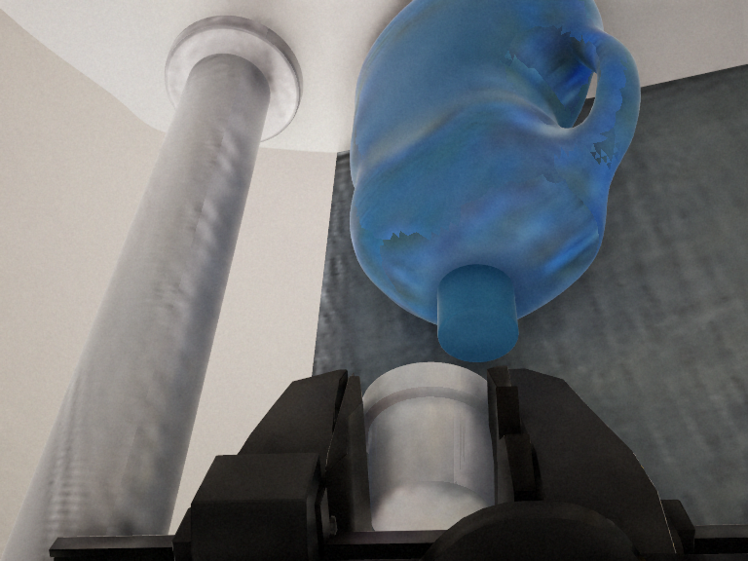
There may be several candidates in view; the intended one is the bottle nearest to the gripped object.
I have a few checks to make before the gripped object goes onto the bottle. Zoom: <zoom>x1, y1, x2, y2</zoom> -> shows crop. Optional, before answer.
<zoom>330, 210, 670, 550</zoom>
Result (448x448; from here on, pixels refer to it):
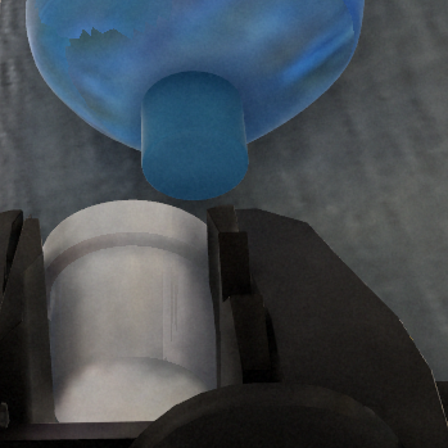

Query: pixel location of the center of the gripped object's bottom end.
(132, 263)

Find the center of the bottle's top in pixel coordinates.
(195, 166)

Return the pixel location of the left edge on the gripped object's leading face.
(40, 265)

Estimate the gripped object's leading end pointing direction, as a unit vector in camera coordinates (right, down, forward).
[0.05, -0.63, 0.77]

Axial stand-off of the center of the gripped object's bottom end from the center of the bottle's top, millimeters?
15.5 mm

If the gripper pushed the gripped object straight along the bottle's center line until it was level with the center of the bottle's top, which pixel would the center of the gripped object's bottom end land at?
(132, 179)

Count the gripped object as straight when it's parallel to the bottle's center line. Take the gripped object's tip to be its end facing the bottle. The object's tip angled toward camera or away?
away

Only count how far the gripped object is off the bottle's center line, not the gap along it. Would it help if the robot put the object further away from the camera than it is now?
No

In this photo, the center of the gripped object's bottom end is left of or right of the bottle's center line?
Left

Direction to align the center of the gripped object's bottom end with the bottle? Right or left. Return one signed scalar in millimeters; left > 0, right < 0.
-9.2
